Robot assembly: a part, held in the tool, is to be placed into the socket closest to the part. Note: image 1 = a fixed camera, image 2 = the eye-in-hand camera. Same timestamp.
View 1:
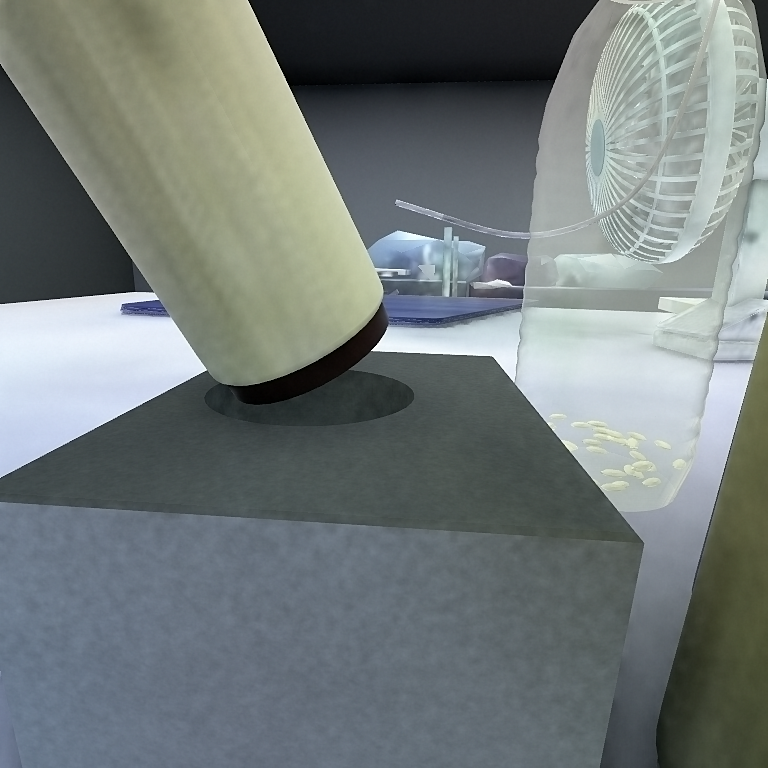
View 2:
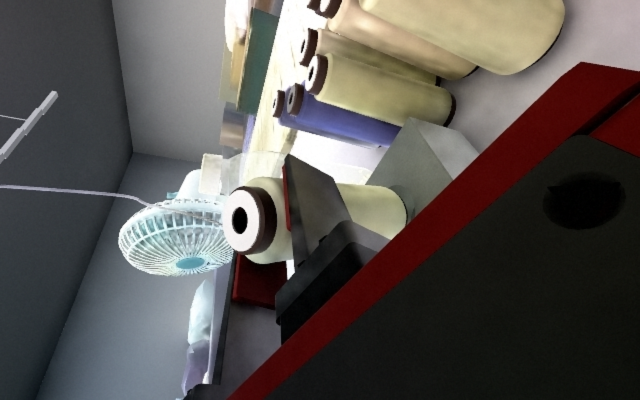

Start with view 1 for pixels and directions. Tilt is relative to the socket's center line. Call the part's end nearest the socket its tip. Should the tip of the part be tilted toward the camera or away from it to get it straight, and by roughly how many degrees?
Toward the camera, 13.5°
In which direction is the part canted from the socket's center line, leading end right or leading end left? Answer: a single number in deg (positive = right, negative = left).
26.4
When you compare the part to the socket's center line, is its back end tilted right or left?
left
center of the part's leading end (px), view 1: (310, 349)
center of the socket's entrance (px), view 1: (312, 391)
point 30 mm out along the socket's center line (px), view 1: (311, 258)
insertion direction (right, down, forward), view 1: [-0.03, 0.97, 0.26]
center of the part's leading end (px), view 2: (381, 216)
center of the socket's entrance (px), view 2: (392, 216)
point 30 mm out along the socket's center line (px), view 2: (357, 212)
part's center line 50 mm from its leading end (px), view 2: (341, 217)
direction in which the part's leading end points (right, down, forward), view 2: [0.63, 0.03, 0.77]
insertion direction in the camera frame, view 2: [0.92, 0.13, 0.37]
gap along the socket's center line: 9.9 mm
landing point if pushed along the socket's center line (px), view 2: (393, 217)
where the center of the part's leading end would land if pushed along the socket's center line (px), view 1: (310, 391)
